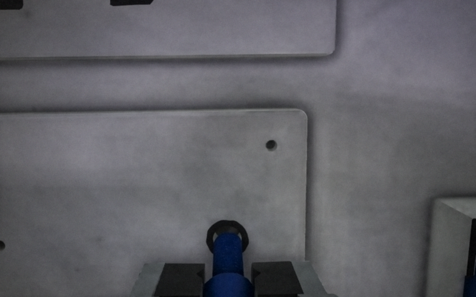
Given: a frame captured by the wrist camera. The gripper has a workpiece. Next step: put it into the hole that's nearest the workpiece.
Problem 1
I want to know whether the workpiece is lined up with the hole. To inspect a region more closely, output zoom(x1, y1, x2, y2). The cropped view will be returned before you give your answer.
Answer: zoom(180, 187, 290, 297)
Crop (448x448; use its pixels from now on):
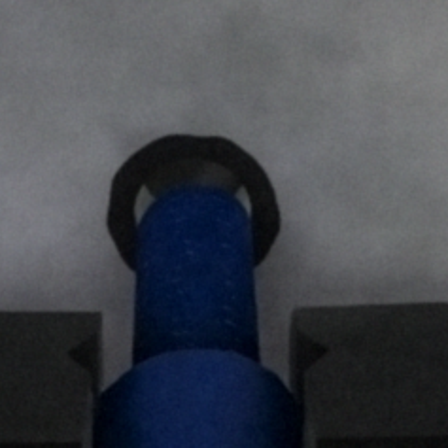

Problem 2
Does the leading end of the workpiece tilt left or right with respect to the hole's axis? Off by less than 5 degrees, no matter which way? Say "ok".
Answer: ok

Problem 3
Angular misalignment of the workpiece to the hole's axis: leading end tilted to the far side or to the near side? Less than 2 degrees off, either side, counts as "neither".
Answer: near side

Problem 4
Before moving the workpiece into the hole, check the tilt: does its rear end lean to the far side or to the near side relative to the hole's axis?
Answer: far side

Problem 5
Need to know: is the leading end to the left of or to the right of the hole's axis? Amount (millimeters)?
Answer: right, 0.2 mm

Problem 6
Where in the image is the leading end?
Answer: (194,227)

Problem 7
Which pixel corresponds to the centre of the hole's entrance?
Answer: (192,213)

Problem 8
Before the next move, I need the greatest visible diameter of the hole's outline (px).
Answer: 117 px

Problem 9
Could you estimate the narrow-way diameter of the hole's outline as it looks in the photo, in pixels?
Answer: 109 px

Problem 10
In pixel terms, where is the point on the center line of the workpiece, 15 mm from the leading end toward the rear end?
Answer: (196,372)

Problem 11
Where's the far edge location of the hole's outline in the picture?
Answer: (191,269)

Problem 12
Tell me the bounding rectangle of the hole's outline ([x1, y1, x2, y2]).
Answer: [134, 158, 251, 268]

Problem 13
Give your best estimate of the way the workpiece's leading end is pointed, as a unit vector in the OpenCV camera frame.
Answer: [-0.04, -0.36, 0.93]

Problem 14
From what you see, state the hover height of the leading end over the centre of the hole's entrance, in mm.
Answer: 3.3 mm

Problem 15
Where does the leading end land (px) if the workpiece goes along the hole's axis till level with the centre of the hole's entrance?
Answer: (194,207)
